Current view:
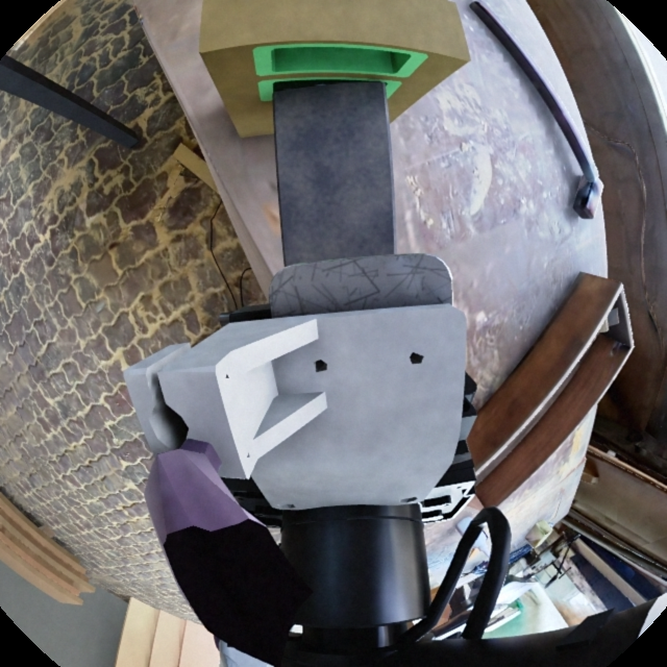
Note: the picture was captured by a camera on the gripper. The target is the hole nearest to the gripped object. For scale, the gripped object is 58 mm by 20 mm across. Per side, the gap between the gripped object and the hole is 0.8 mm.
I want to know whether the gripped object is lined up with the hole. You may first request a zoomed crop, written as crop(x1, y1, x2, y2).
crop(130, 30, 420, 320)
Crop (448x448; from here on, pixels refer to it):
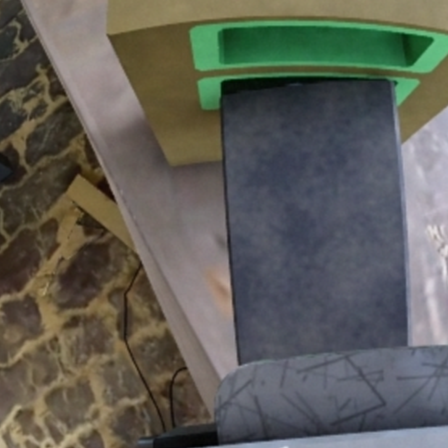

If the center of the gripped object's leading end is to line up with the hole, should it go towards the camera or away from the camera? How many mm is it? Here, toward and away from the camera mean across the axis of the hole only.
0 mm

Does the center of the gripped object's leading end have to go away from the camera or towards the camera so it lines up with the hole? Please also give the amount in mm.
0 mm

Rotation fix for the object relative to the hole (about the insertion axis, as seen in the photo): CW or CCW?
CW

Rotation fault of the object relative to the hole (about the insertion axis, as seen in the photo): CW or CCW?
CCW

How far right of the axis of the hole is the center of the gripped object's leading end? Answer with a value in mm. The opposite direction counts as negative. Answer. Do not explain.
0

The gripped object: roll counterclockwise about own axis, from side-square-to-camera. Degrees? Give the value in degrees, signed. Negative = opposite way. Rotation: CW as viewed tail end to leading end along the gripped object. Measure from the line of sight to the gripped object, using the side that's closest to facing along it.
4
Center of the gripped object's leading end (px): (307, 92)
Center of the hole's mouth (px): (307, 89)
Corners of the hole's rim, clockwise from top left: (219, 80), (400, 80), (381, 103), (221, 105)
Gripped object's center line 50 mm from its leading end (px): (317, 221)
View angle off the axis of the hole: 64°
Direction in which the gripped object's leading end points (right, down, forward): [-0.06, -0.93, -0.36]
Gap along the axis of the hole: 1 mm
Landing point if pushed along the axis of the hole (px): (307, 89)
